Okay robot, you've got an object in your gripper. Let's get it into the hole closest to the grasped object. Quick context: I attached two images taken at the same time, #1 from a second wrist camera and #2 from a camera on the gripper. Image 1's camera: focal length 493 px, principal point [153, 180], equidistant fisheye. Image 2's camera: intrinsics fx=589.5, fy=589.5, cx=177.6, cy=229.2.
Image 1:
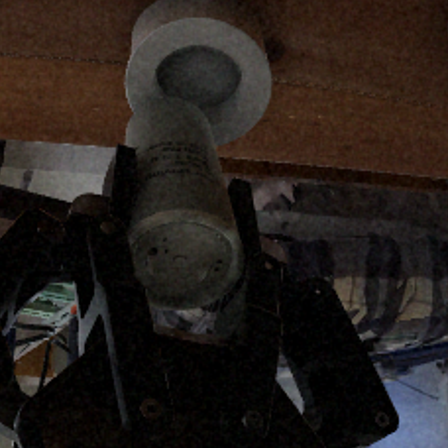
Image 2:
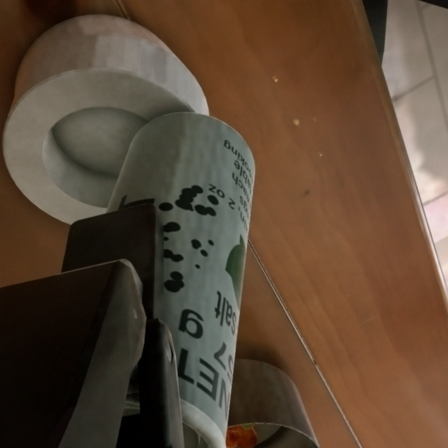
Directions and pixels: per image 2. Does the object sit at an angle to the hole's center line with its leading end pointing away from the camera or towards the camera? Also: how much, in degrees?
1° away
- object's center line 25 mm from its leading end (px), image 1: [170, 160]
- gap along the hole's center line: 5 mm
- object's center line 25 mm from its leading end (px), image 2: [178, 216]
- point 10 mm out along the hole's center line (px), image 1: [198, 98]
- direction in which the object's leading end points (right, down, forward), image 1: [-0.02, -0.52, 0.85]
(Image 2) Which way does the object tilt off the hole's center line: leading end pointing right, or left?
right
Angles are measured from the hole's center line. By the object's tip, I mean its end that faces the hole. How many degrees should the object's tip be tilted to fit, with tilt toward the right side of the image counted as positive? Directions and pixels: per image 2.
-9°
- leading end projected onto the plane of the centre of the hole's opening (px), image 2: [191, 155]
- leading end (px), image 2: [191, 164]
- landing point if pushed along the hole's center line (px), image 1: [168, 130]
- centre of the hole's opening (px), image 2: [107, 161]
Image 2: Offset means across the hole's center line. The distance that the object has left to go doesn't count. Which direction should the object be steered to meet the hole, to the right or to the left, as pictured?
It should be steered to the left.
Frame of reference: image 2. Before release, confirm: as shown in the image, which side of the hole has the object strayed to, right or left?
Right
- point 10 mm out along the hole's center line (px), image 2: [105, 181]
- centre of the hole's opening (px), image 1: [198, 87]
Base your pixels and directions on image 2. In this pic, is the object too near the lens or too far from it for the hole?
Too near
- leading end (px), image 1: [168, 135]
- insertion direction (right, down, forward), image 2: [0.00, -0.71, 0.70]
